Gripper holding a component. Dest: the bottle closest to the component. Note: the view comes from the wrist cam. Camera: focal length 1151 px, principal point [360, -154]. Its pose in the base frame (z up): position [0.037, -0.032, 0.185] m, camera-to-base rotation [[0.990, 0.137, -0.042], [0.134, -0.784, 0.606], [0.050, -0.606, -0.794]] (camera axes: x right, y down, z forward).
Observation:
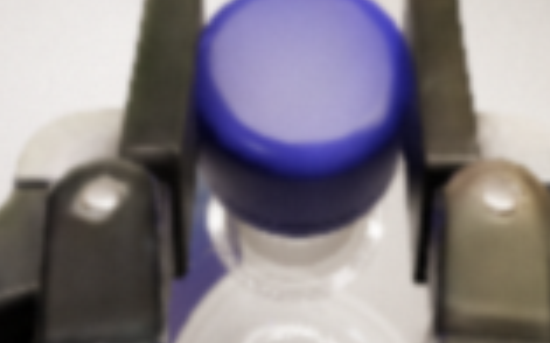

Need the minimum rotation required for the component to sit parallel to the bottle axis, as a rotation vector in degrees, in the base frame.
[3, 0, 0]

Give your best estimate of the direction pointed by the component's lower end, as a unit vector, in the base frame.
[0.00, -0.06, -1.00]

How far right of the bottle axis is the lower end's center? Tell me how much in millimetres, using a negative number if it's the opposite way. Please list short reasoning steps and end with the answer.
Lower end at [299, 138], bottle at [298, 164]
Gap along the axis ≈ 17.0 mm
Pushed straight on, it lands at [298, 182]
Its miss has a component of 0.5 px right
Scale that way ≈ 6.32 px/mm
Offset = 0.5 / 6.32 = 0.1 mm
Answer: 0.1

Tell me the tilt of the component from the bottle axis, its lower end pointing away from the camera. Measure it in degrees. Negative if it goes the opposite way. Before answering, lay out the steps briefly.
If it were straight, the component would be seen about 23° from end-on
It's seen about 26° from end-on
Its rear end leans 26 - 23 = 3° farther from the camera, so its lower end points closer to the camera
Answer: -3

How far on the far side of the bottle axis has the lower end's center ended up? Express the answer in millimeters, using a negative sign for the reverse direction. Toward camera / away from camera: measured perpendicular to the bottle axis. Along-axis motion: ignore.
-3.0
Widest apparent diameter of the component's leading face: 205 px
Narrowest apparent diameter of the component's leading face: 189 px
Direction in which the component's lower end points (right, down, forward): [-0.06, 0.65, 0.76]
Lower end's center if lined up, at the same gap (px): [299, 119]
